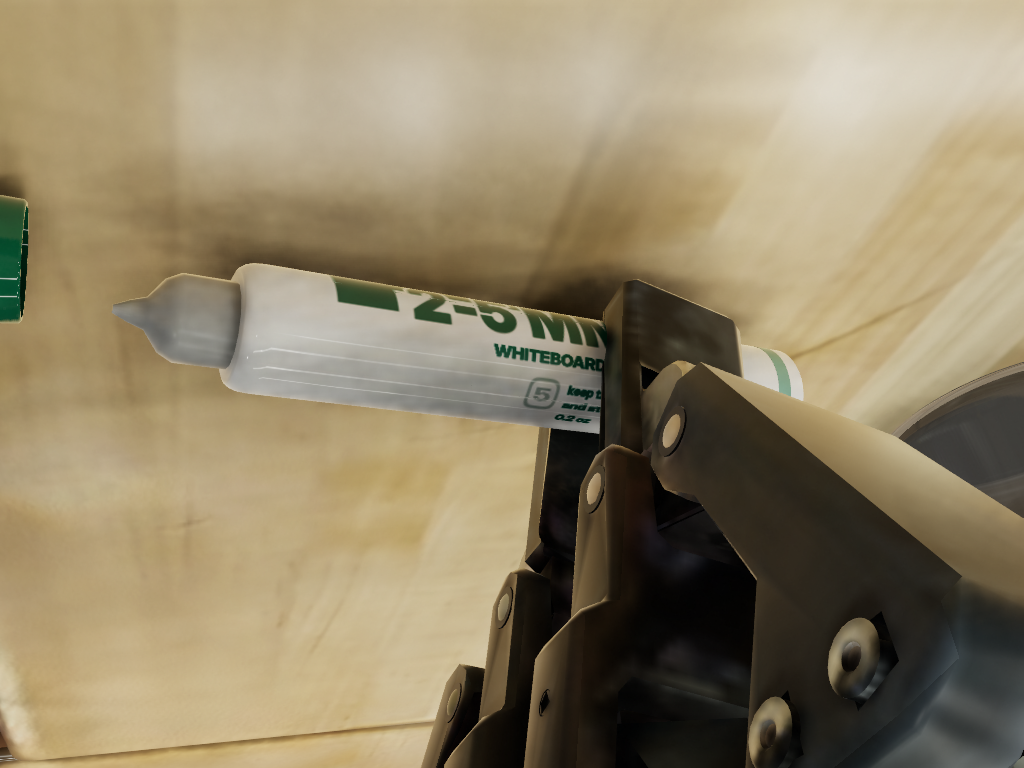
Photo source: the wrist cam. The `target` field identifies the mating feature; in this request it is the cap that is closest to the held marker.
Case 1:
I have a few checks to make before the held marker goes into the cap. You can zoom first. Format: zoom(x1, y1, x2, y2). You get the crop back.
zoom(0, 40, 530, 570)
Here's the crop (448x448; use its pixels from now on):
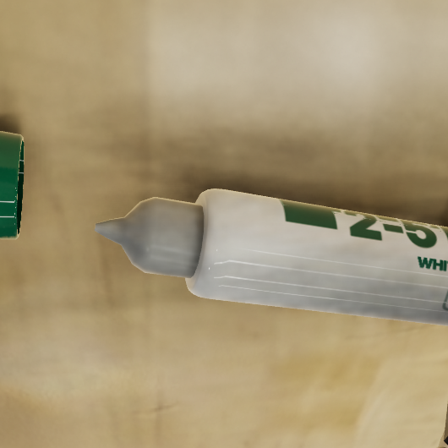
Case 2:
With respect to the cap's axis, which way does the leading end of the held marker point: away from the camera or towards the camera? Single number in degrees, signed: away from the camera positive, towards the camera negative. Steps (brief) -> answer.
If it were straight, the held marker would be seen about 91° from end-on
It's seen about 95° from end-on
Its rear end leans 95 - 91 = 4° away from the camera, so its leading end points towards the camera
Answer: -4
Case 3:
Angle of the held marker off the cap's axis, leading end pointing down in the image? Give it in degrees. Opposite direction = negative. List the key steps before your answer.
Leading end at (94, 227)
50 mm back along its center line: (396, 269)
If it were straight, that would be at (405, 248)
The difference has a component of 21.9 px down in the image
At about 5.76 px/mm, that's 21.9 / 5.76 = 3.8 mm
Its rear end leans asin(3.8 / 50) = 4° that way, so its leading end points up in the image
Answer: -4
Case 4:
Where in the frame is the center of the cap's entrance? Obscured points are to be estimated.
(20, 187)
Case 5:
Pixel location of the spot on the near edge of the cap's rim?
(17, 186)
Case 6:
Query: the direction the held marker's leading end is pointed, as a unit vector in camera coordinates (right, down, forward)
[-0.89, -0.12, -0.44]
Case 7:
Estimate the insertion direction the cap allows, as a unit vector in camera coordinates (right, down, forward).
[-0.93, -0.05, -0.37]
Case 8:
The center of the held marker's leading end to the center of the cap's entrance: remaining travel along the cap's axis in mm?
10.4 mm
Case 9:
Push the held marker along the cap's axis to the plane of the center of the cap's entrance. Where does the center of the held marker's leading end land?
(19, 221)
